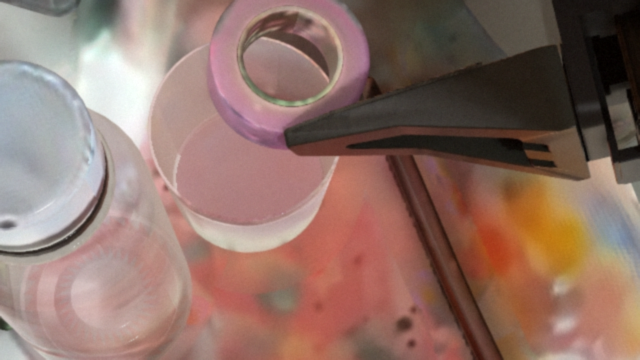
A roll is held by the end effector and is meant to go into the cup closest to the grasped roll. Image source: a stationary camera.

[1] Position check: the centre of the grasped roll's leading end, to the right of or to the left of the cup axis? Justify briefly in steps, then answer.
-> Leading end at (283, 75), cup at (245, 126)
Gap along the axis ≈ 10.4 mm
Pushed straight in, it lands at (283, 88)
Its miss has a component of 38.6 px right
Scale that way ≈ 3.56 px/mm
Offset = 38.6 / 3.56 = 10.8 mm
Answer: right
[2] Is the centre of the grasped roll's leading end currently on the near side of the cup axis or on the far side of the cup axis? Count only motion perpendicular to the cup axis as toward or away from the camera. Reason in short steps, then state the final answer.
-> Leading end at (283, 75), cup at (245, 126)
Gap along the axis ≈ 10.4 mm
Pushed straight in, it lands at (283, 88)
Its miss has a component of 37.2 px to the far side
Scale that way ≈ 3.37 px/mm
Offset = 37.2 / 3.37 = 11.0 mm
Answer: far side
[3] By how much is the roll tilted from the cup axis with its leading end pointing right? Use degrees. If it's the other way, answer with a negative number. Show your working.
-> Leading end at (283, 75)
10 mm back along its center line: (287, 63)
If it were straight, that would be at (284, 62)
The difference has a component of 3.7 px right
At about 3.72 px/mm, that's 3.7 / 3.72 = 1.0 mm
Its rear end leans asin(1.0 / 10) = 6° that way, so its leading end points left
Answer: -6
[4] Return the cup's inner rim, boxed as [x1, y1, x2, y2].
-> [151, 38, 340, 218]
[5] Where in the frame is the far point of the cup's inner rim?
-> (244, 37)
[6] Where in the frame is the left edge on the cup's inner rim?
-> (149, 128)
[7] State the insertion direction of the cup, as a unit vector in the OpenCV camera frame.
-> [-0.03, 0.28, 0.96]
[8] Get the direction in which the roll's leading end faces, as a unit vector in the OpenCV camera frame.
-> [-0.13, 0.24, 0.96]
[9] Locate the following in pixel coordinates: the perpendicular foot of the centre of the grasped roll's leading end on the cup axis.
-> (245, 114)
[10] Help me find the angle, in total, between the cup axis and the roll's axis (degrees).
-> 6 degrees
